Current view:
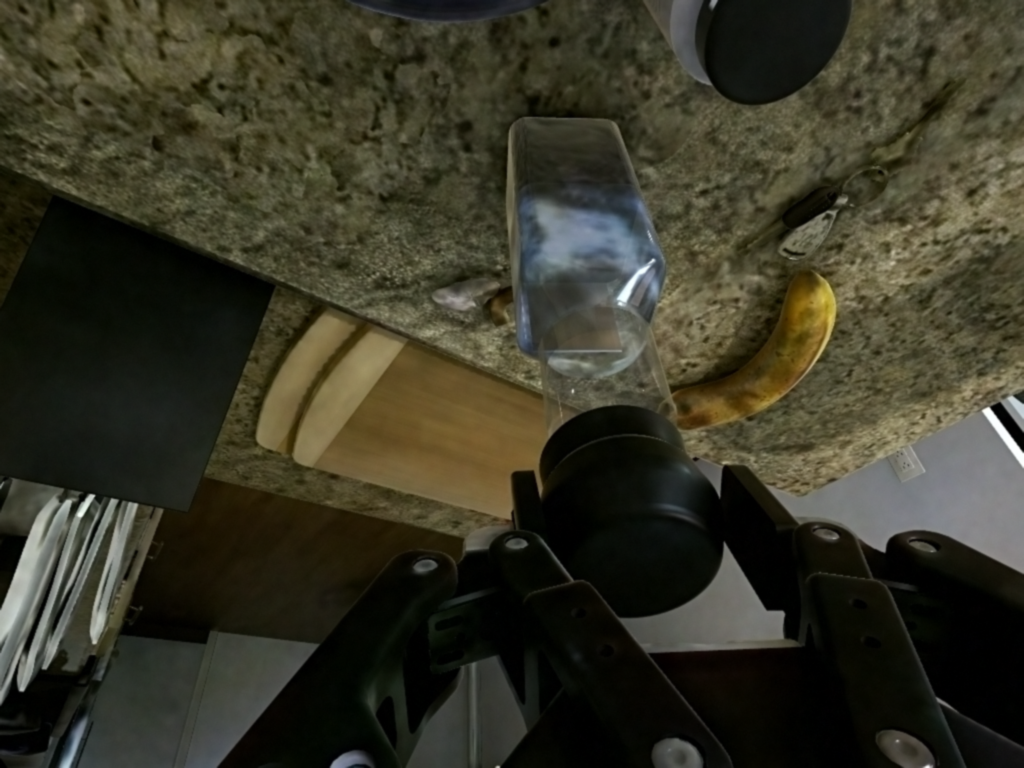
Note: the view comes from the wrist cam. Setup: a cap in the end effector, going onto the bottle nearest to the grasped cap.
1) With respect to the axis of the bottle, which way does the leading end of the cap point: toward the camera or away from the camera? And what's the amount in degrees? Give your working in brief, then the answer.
If it were straight, the cap would be seen about 59° from end-on
It's seen about 42° from end-on
Its back end leans 59 - 42 = 17° toward the camera, so its leading end points away from the camera
Answer: Away, 17 degrees

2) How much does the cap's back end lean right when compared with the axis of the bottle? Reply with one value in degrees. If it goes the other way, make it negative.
3
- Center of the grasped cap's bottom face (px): (612, 464)
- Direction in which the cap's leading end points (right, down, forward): [-0.02, -0.54, 0.84]
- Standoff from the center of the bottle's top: 11.5 mm
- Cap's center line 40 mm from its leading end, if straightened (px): (635, 586)
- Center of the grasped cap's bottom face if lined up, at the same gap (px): (618, 463)
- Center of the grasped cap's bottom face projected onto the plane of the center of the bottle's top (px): (606, 435)
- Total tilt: 17 degrees
